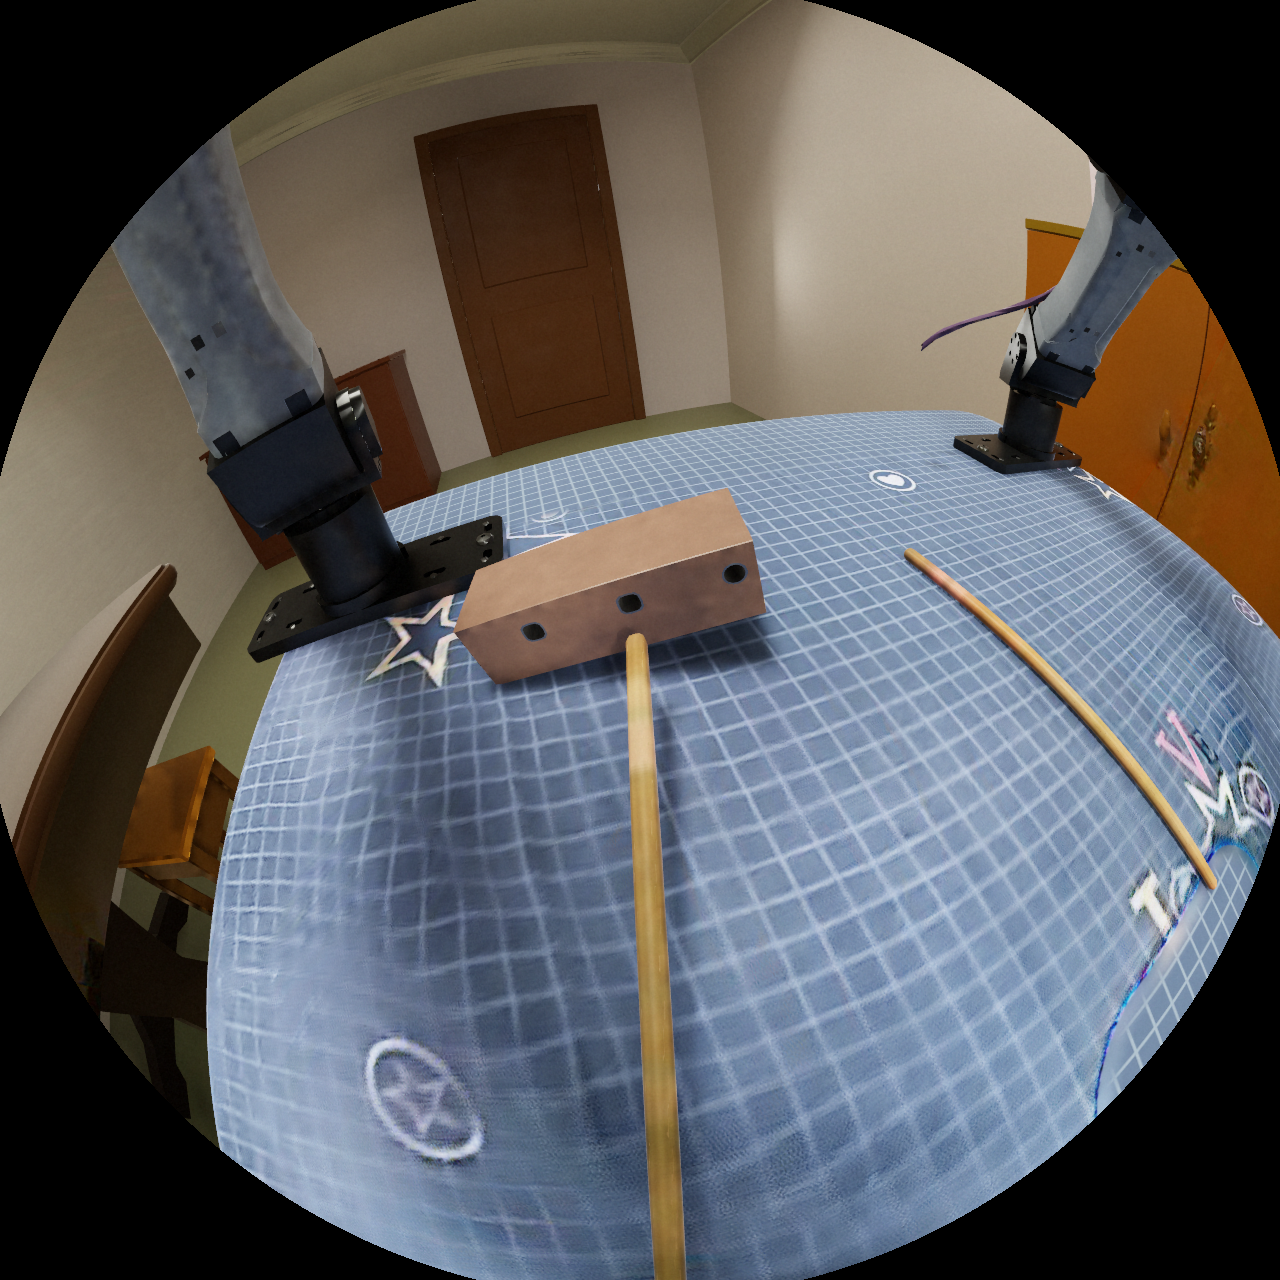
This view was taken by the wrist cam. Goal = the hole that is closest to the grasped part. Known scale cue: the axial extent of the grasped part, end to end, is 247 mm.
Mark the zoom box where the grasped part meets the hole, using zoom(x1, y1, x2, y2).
zoom(560, 590, 690, 720)
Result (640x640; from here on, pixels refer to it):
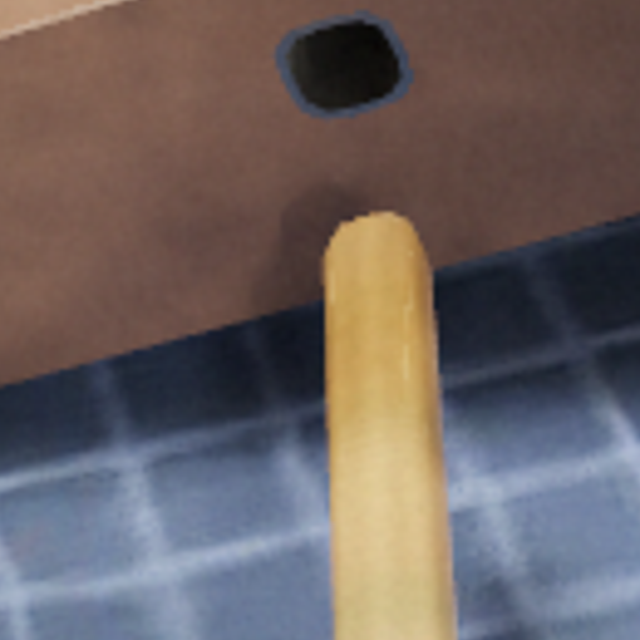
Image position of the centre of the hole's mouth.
(344, 66)
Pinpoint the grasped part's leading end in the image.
(376, 237)
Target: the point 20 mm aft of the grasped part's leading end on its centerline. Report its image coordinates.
(386, 446)
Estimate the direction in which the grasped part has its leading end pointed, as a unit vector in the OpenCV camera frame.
[-0.04, -0.68, 0.73]
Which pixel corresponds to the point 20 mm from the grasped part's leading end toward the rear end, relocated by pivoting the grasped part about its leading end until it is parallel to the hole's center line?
(389, 450)
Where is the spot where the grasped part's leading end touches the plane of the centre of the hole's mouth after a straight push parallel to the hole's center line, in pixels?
(367, 94)
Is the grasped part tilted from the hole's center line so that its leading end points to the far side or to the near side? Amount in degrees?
1° to the far side
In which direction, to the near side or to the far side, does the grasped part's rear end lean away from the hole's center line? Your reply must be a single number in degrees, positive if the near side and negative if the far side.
1
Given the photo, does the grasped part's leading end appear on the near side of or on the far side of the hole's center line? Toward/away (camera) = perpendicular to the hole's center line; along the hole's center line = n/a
far side
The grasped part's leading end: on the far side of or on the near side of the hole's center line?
far side
